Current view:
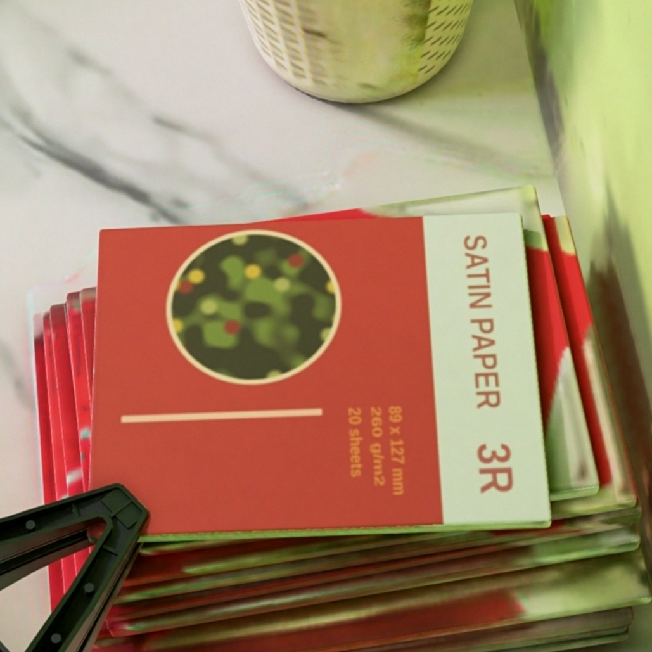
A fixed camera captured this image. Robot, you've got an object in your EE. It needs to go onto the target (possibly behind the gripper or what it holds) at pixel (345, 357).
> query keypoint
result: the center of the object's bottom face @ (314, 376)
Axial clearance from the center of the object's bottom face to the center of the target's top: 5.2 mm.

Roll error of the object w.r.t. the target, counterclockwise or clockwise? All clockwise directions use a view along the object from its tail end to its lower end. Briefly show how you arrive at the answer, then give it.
Across its lower end, its midline runs from (95, 384) to (534, 367)
Matched to the target, that would run from (96, 404) to (531, 347)
So it's rolled about 6° clockwise
Answer: clockwise
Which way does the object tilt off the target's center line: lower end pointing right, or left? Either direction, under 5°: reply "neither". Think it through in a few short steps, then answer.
Lower end at (314, 376)
10 mm back along its center line: (313, 363)
If it were straight, that would be at (313, 363)
The difference has a component of 0.5 px right
At about 3.26 px/mm, that's 0.5 / 3.26 = 0.2 mm
Its tail end leans asin(0.2 / 10) = 1° that way, so its lower end points left
Answer: neither
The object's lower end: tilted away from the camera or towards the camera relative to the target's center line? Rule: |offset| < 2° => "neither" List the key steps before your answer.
If it were straight, the object would be seen about 23° from end-on
It's seen about 24° from end-on
Its tail end leans 24 - 23 = 1° away from the camera, so its lower end points towards the camera
Answer: neither
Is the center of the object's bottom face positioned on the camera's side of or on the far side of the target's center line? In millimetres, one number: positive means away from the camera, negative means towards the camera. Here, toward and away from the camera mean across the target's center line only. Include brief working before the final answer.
Lower end at (314, 376), target at (345, 357)
Gap along the axis ≈ 5.2 mm
Pushed straight on, it lands at (315, 382)
Its miss has a component of 22.2 px towards the camera
Scale that way ≈ 2.93 px/mm
Offset = 22.2 / 2.93 = 7.6 mm
Answer: -7.6
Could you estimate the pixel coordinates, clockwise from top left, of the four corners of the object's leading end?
(101, 237), (520, 221), (550, 529), (89, 545)
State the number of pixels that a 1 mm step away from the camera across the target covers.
2.9
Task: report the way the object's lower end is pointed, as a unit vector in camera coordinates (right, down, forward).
[0.04, 0.47, 0.88]
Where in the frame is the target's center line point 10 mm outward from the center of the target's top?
(344, 344)
